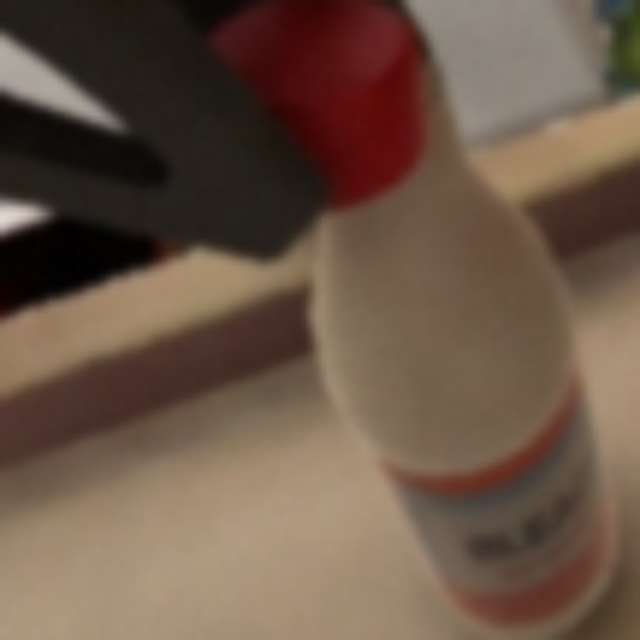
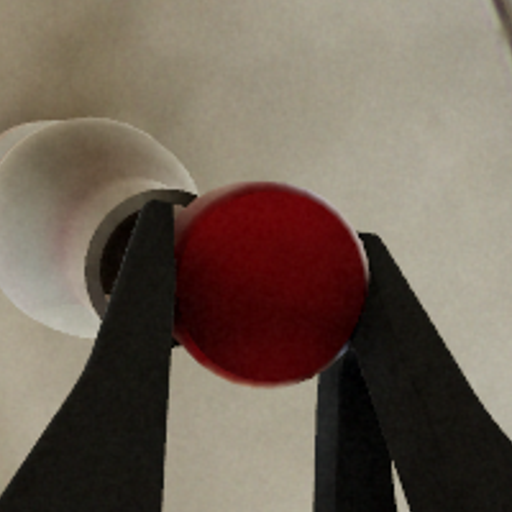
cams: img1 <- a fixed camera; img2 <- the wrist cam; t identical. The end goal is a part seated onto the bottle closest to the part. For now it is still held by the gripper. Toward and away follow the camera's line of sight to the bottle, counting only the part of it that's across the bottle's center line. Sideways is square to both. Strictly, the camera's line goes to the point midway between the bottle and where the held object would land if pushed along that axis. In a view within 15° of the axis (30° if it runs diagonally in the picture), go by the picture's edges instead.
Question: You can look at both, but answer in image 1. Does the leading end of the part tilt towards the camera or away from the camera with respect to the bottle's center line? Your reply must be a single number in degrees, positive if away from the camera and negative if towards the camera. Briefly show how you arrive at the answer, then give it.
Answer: Leading end at [324, 141]
10 mm back along its center line: [311, 75]
If it were straight, that would be at [300, 84]
The difference has a component of 5.7 px away from the camera
At about 5.81 px/mm, that's 5.7 / 5.81 = 1.0 mm
Its rear end leans asin(1.0 / 10) = 6° that way, so its leading end points towards the camera
Answer: -6

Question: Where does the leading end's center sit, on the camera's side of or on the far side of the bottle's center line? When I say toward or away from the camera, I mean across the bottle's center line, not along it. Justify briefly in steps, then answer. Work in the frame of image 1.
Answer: Image 1: leading end at [324, 141], bottle at [361, 94]
Image 2: leading end at [250, 277], bottle at [164, 269]
Let g be the gap along the axis, d the offset away from image 1's camera, and s the offset to the right in image 1
s ≈ -6.2 mm
In image 1 it looks -3.8 mm out along the axis: 0.73 g + 0.69 d + 0.02 s = -3.8
In image 2 it looks -4.6 mm across the axis (down is positive): 0.87 d - 0.49 s = -4.6
Solving: g = 3.3 mm, d = -8.8 mm
Answer: camera's side

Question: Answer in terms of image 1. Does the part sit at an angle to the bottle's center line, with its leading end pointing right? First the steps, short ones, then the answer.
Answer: Leading end at [324, 141]
10 mm back along its center line: [311, 75]
If it were straight, that would be at [300, 84]
The difference has a component of 13.2 px right
At about 9.18 px/mm, that's 13.2 / 9.18 = 1.4 mm
Its rear end leans asin(1.4 / 10) = 8° that way, so its leading end points left
Answer: no
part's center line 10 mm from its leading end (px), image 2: [265, 284]
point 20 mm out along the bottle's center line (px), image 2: [209, 295]
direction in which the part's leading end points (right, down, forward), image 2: [-0.17, 0.01, 0.99]
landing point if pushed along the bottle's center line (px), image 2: [242, 274]
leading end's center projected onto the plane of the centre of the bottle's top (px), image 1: [331, 158]
